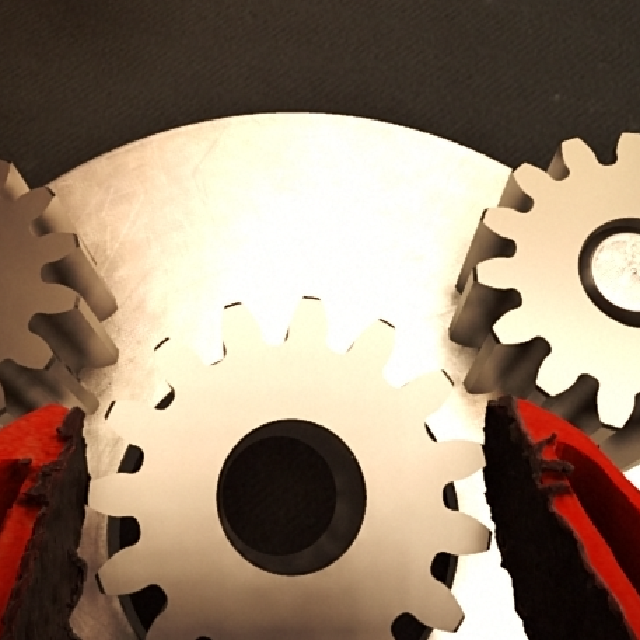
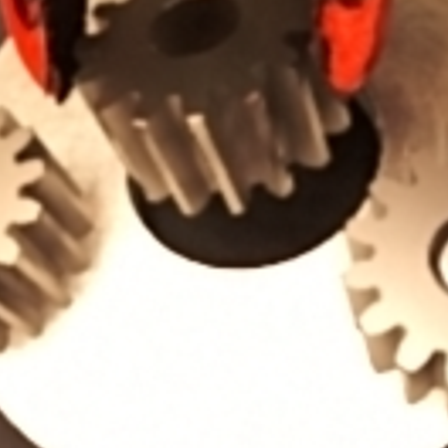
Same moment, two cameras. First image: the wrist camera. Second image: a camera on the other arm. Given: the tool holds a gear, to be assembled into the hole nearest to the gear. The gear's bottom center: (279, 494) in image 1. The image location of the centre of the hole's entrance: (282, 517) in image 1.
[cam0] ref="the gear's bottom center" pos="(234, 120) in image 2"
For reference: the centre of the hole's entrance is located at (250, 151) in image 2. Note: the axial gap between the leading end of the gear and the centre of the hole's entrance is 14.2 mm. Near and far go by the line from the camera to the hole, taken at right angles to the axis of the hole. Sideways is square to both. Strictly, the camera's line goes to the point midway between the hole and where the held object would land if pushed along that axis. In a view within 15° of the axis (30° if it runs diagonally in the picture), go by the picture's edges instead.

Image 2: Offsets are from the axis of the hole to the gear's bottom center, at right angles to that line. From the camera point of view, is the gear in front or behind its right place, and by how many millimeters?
In front, 0.9 mm

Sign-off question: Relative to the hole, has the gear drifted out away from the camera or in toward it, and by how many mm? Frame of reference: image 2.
In toward the camera, 0.9 mm

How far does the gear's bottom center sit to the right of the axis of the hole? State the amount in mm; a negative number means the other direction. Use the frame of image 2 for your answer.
-0.7

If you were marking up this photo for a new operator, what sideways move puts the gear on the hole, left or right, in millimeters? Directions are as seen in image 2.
Right, 0.7 mm

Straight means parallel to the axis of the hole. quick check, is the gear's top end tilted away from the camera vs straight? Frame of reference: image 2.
yes

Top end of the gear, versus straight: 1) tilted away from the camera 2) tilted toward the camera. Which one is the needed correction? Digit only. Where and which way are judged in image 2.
2
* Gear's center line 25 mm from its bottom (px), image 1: (291, 495)
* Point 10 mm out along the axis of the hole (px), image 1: (279, 508)
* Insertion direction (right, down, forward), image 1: [0.04, 0.41, 0.91]
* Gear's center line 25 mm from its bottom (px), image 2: (195, 24)
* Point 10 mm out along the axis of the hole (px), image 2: (240, 126)
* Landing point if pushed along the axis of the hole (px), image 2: (248, 156)
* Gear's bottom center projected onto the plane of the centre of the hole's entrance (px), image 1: (283, 509)
